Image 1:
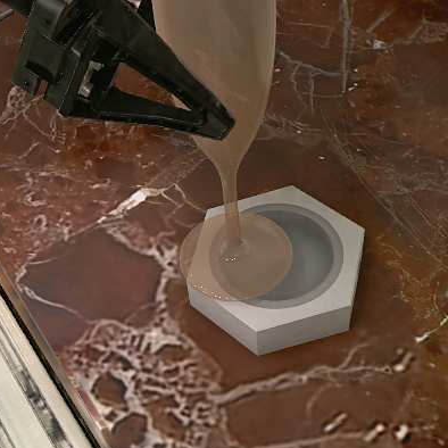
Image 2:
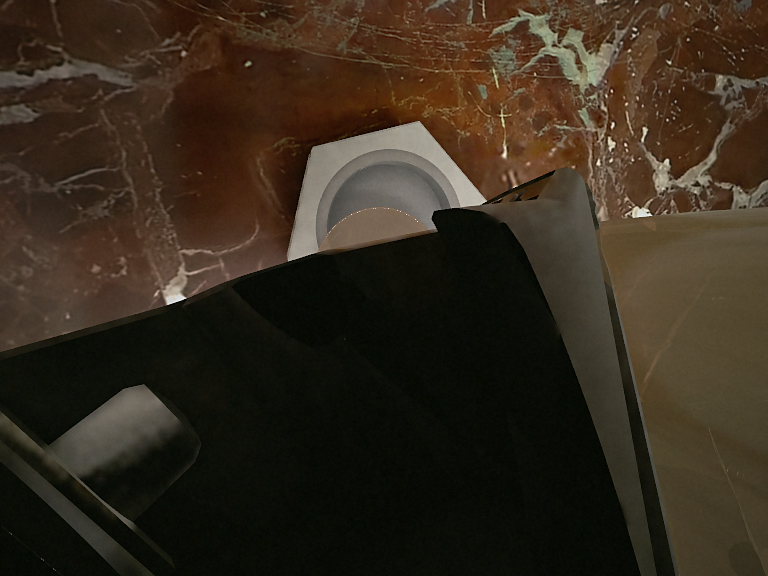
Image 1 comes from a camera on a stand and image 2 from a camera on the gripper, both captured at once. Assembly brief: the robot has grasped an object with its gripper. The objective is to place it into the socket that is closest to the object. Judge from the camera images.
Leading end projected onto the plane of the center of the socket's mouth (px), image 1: (235, 261)
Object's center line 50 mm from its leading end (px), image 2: (408, 289)
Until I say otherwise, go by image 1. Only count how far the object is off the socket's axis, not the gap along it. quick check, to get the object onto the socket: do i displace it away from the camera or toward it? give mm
away from the camera, 4.4 mm
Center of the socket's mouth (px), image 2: (392, 228)
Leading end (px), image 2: (380, 273)
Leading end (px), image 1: (235, 256)
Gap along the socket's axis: 5.5 mm
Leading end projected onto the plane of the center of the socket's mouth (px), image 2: (377, 272)
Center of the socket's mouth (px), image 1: (275, 253)
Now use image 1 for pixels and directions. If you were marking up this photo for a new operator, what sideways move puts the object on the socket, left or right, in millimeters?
Right, 24.1 mm
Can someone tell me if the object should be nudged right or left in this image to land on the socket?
It should be nudged right.
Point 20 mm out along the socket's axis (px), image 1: (274, 233)
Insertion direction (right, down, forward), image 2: [-0.25, -0.17, 0.95]
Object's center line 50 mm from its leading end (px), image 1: (230, 202)
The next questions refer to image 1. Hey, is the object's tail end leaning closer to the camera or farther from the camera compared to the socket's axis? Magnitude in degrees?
Farther, 1.4°
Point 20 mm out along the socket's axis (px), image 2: (404, 229)
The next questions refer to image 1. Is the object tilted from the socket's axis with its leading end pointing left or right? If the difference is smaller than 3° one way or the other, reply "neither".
neither
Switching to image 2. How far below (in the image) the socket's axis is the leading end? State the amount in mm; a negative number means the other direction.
24.4
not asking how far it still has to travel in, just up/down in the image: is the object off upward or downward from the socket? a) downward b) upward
a
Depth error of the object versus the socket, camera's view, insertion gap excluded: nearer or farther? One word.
nearer
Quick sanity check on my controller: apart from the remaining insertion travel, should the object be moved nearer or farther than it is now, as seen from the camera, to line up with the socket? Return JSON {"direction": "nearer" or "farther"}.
{"direction": "farther"}
